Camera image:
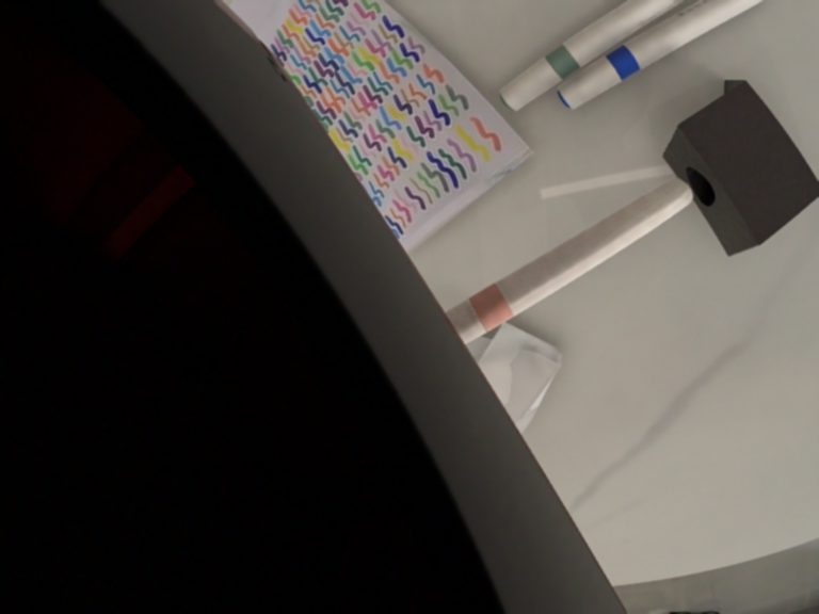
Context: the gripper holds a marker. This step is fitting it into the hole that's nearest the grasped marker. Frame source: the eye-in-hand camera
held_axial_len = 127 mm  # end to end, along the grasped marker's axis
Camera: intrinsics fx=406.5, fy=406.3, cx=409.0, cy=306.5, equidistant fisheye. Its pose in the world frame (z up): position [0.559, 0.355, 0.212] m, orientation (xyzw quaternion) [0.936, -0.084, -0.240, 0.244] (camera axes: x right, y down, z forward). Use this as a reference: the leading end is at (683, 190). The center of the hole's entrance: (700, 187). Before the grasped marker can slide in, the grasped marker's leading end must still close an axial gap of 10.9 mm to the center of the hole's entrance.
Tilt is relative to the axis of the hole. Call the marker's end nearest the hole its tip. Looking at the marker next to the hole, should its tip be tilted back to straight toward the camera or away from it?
Its tip should be tilted back toward the camera.
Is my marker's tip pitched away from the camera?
Yes.
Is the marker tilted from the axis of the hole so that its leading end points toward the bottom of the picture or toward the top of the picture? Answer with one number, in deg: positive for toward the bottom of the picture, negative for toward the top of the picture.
1
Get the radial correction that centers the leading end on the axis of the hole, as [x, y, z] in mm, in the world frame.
[0.2, -5.6, -5.5]
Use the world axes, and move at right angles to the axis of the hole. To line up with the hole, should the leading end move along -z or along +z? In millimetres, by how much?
-z, 5 mm
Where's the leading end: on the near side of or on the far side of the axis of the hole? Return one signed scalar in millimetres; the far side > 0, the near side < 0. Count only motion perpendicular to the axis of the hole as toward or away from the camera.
-7
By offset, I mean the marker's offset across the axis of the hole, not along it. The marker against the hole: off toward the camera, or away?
toward the camera
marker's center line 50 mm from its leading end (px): (586, 251)
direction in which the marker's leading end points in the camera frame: [0.85, -0.50, -0.16]
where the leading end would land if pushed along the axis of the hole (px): (702, 176)
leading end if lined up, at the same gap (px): (682, 200)
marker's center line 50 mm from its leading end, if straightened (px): (584, 256)
